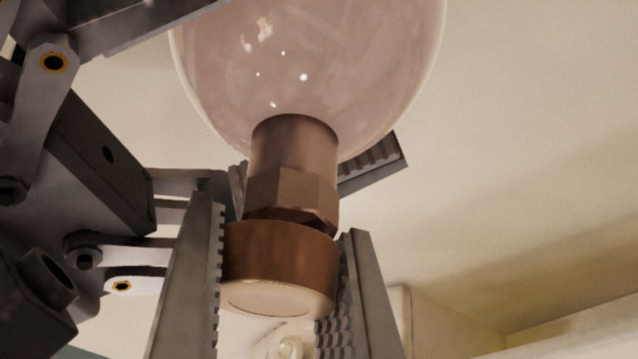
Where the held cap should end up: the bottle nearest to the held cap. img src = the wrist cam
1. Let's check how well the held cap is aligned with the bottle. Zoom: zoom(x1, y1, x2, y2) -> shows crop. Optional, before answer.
zoom(200, 160, 390, 350)
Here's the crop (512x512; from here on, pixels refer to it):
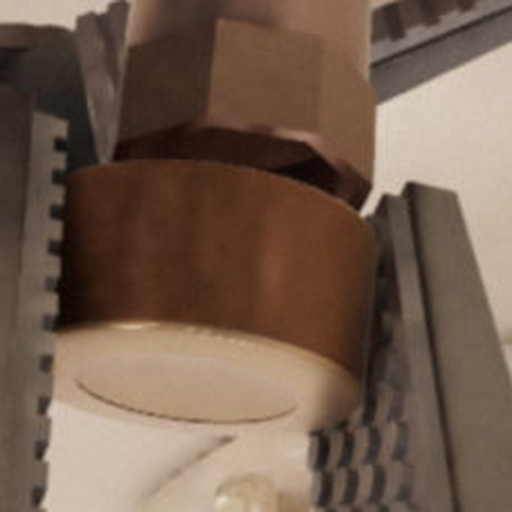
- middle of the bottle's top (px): x=233, y=192
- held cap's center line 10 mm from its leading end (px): x=193, y=337
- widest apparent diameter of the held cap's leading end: 344 px
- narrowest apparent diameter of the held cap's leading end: 124 px
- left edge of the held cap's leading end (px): x=37, y=205
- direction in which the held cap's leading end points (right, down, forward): [0.10, -0.89, 0.44]
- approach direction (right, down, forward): [0.05, -0.81, 0.58]
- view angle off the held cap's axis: 69°
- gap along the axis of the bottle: 3.4 mm
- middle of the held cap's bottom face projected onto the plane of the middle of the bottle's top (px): x=211, y=191
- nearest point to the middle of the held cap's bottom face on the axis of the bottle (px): x=230, y=226
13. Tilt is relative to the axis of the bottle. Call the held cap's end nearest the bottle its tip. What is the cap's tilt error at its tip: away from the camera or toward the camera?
The tip is off by 9° toward the camera.
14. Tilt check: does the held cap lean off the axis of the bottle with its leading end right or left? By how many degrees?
2° right
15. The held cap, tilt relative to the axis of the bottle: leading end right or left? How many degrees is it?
2° right
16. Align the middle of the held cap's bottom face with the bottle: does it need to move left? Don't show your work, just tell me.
no
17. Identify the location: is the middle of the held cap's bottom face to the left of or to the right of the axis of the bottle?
left
